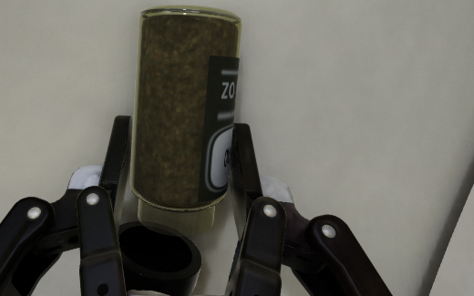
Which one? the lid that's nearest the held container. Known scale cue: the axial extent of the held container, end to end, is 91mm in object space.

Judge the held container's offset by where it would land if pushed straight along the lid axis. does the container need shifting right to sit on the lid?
no

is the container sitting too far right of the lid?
yes

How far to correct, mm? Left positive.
5 mm

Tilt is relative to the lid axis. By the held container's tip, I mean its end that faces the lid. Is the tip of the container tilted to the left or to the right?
The tip is tilted to the right.
